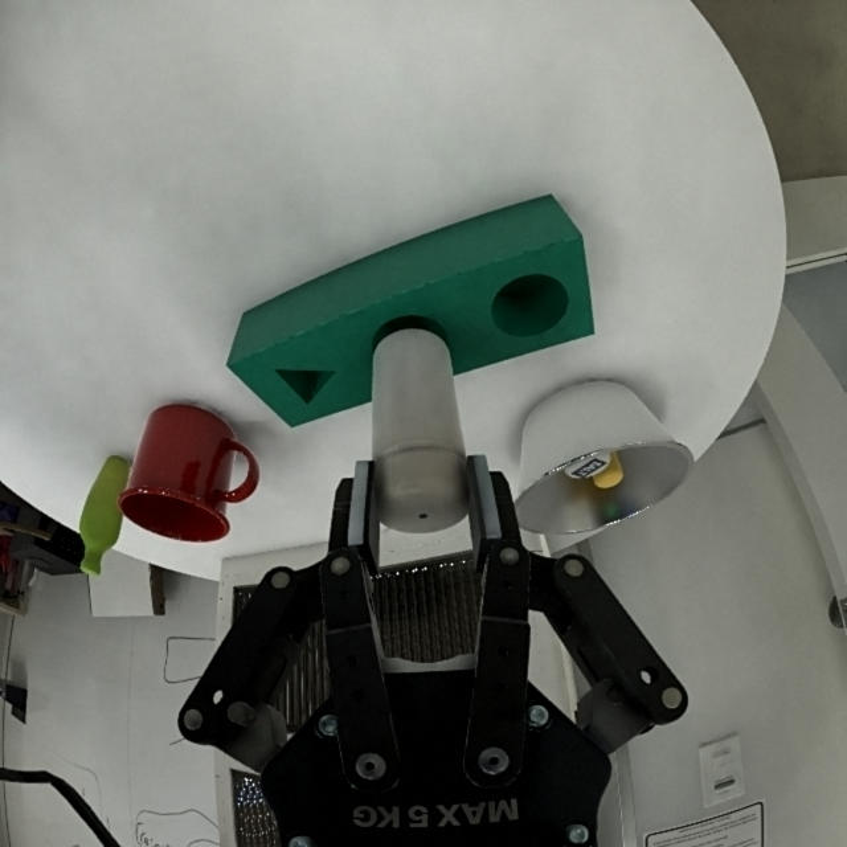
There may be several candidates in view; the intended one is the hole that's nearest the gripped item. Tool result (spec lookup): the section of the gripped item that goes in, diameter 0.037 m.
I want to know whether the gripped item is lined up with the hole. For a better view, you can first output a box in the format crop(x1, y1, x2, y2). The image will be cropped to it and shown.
crop(240, 200, 590, 550)
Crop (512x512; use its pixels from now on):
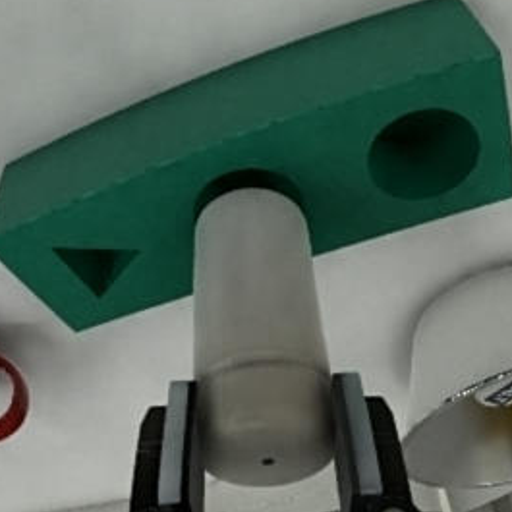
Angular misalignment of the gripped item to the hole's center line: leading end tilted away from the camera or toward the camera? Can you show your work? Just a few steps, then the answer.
If it were straight, the gripped item would be seen about 45° from end-on
It's seen about 41° from end-on
Its rear end leans 45 - 41 = 4° toward the camera, so its leading end points away from the camera
So: Away
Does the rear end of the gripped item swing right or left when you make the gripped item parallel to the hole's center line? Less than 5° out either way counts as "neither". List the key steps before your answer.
Leading end at (250, 228)
50 mm back along its center line: (259, 346)
If it were straight, that would be at (260, 353)
The difference has a component of 1.3 px left
At about 3.56 px/mm, that's 1.3 / 3.56 = 0.4 mm
Its rear end leans asin(0.4 / 50) = 0° that way
So: neither
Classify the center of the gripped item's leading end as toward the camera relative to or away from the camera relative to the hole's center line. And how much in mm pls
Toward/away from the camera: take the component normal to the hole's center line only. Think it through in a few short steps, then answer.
Leading end at (250, 228), hole at (249, 212)
Gap along the axis ≈ 9.8 mm
Pushed straight in, it lands at (249, 208)
Its miss has a component of 3.5 px toward the camera
Scale that way ≈ 2.11 px/mm
Offset = 3.5 / 2.11 = 1.7 mm
So: Toward, 1.7 mm
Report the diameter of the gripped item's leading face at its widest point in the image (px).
108 px
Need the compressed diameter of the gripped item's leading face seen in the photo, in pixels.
81 px
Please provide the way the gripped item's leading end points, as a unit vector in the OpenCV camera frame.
[-0.06, -0.76, 0.65]
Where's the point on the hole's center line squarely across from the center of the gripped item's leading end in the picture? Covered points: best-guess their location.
(251, 232)
